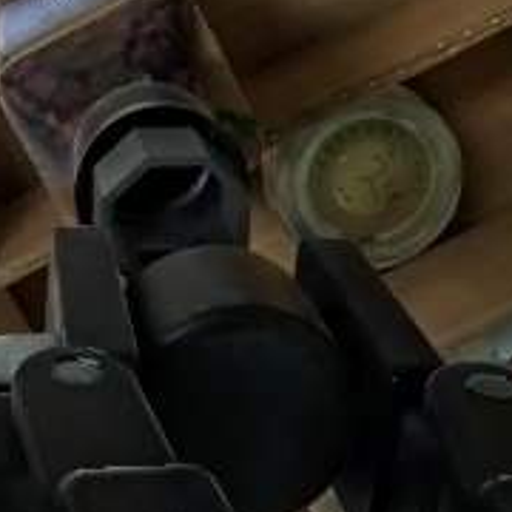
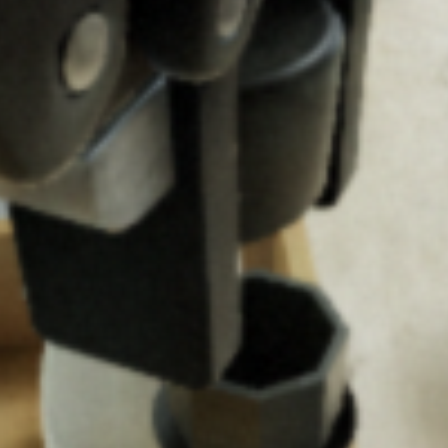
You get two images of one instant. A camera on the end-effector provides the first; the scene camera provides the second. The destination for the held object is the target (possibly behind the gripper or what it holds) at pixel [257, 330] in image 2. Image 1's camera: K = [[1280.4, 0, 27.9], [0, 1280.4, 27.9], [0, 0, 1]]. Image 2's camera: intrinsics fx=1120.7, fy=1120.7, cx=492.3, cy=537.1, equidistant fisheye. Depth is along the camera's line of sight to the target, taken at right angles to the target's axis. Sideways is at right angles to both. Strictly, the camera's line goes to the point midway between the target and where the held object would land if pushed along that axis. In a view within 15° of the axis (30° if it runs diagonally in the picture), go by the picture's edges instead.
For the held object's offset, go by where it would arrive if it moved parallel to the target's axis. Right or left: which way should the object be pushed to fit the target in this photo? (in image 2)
It should be pushed to the right.

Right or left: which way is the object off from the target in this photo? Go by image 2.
It's off to the left.

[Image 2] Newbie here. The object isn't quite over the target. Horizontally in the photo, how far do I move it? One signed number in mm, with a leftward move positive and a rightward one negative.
-6.7 mm

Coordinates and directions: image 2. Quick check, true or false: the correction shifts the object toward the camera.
True

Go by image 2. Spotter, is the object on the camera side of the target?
No
